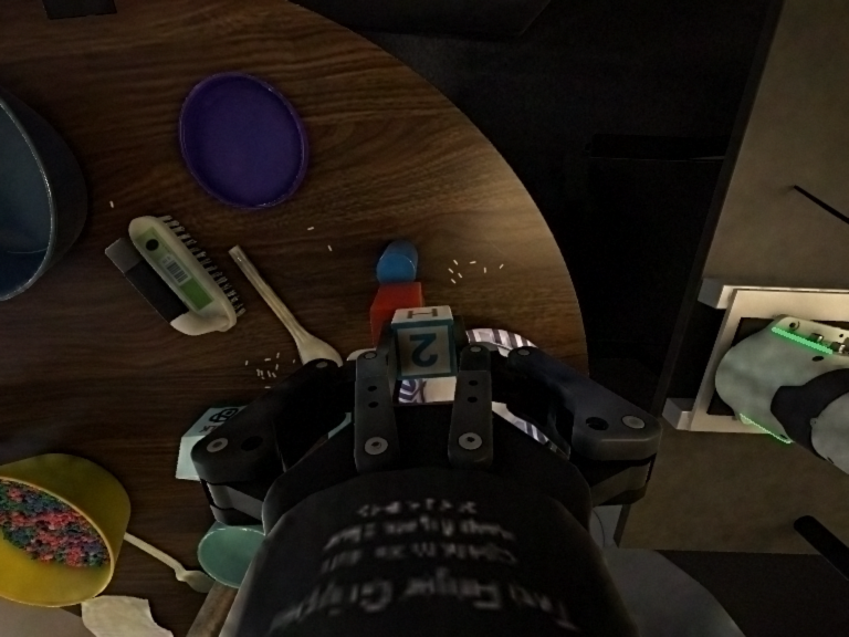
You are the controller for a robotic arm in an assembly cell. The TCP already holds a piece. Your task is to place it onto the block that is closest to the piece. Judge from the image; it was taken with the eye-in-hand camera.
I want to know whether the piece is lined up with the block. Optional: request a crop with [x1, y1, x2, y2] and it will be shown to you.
[330, 240, 530, 440]
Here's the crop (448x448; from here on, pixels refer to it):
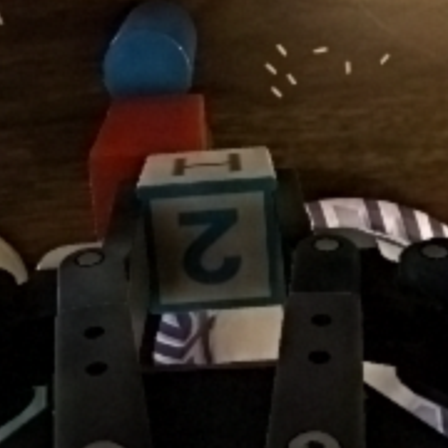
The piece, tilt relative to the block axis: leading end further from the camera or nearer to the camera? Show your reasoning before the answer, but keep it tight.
Leading end at [212, 207]
30 mm back along its center line: [211, 247]
If it were straight, that would be at [211, 259]
The difference has a component of 12.1 px nearer to the camera
At about 4.09 px/mm, that's 12.1 / 4.09 = 3.0 mm
Its rear end leans asin(3.0 / 30) = 6° that way, so its leading end points further from the camera
So: further
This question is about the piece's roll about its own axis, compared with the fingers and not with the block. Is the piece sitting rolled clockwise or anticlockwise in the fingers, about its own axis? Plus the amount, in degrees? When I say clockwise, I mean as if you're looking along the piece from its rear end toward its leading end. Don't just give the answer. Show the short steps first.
Across its leading end, its midline runs from [152, 212] to [271, 203]
Square in the fingers, that would run from [152, 210] to [272, 204]
So it's rolled about 1° anticlockwise
So: anticlockwise, 1°
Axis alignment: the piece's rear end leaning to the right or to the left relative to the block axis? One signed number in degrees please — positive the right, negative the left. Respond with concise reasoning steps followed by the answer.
Leading end at [212, 207]
30 mm back along its center line: [211, 247]
If it were straight, that would be at [211, 259]
The difference has a component of 1.5 px to the left
At about 4.54 px/mm, that's 1.5 / 4.54 = 0.3 mm
Its rear end leans asin(0.3 / 30) = 1° that way, so its leading end points to the right
So: -1
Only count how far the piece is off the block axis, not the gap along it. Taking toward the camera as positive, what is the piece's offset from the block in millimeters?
5.3 mm
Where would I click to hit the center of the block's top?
[148, 206]
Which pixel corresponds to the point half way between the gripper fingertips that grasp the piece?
[210, 210]
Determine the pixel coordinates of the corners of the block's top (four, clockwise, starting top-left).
[86, 156], [200, 150], [207, 253], [98, 258]
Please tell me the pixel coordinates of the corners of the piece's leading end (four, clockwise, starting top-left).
[146, 154], [268, 144], [275, 259], [158, 268]
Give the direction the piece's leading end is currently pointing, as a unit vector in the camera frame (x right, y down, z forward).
[0.00, -0.26, 0.97]
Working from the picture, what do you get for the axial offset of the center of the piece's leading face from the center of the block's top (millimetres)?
9.1 mm
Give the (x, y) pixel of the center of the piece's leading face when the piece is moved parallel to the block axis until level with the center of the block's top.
[212, 194]
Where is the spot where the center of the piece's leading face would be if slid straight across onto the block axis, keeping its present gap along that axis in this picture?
[145, 219]
